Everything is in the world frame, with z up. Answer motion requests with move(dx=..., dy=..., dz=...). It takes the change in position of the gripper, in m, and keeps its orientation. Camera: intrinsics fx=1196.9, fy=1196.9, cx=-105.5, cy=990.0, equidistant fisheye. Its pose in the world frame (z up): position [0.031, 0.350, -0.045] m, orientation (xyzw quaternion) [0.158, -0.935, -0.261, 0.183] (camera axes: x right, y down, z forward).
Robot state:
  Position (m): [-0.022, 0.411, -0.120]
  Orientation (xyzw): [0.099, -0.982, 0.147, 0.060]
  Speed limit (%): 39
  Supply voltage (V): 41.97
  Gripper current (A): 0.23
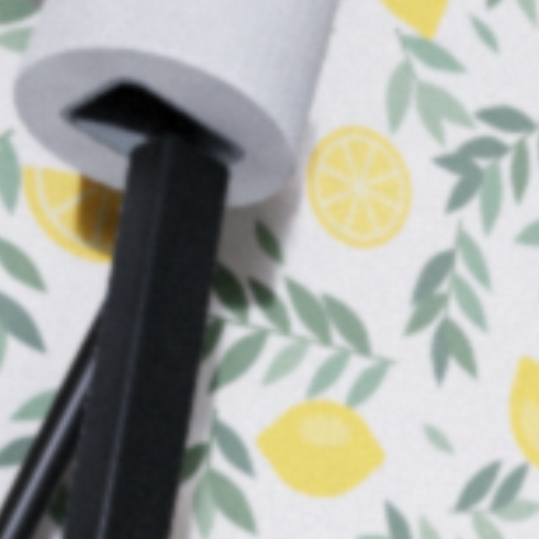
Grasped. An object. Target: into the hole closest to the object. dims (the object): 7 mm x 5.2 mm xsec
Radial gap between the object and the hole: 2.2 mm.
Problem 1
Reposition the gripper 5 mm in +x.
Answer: move(dx=0.005, dy=0.000, dz=0.000)
